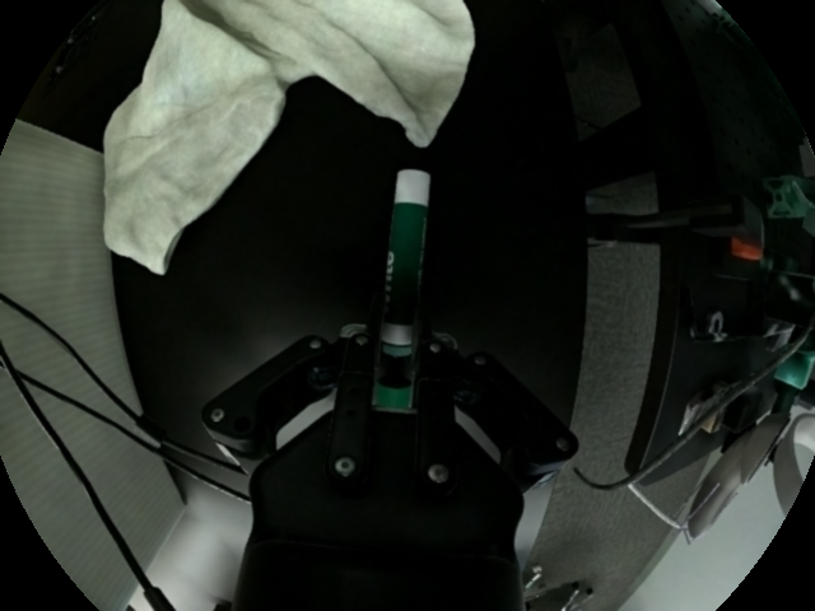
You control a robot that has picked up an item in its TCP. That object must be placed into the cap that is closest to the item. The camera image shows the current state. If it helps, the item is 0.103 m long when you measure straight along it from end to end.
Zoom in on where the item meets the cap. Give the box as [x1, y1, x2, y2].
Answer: [280, 240, 460, 420]
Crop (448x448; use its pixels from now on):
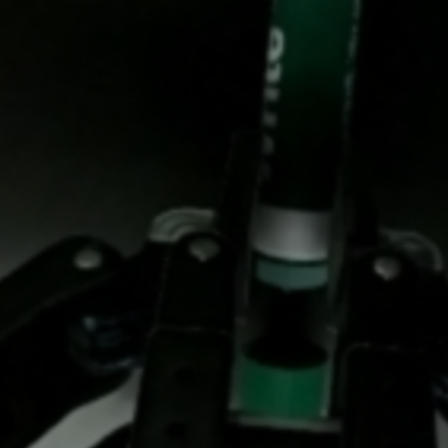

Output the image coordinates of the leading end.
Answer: [289, 292]

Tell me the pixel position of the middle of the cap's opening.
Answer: [285, 352]

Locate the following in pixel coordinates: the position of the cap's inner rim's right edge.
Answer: [322, 355]

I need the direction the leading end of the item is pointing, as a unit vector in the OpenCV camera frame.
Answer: [-0.10, 0.98, 0.14]

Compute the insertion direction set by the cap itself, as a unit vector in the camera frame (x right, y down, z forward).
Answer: [-0.09, 0.99, 0.14]

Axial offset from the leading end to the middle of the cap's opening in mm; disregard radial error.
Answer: 15.4 mm

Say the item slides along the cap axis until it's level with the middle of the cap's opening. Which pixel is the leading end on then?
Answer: [284, 354]

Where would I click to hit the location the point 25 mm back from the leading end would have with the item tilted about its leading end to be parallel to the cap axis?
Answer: [298, 184]

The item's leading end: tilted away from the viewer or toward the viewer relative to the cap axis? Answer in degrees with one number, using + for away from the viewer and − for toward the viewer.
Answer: 0.1

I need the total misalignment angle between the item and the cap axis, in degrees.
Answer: 0.6 degrees
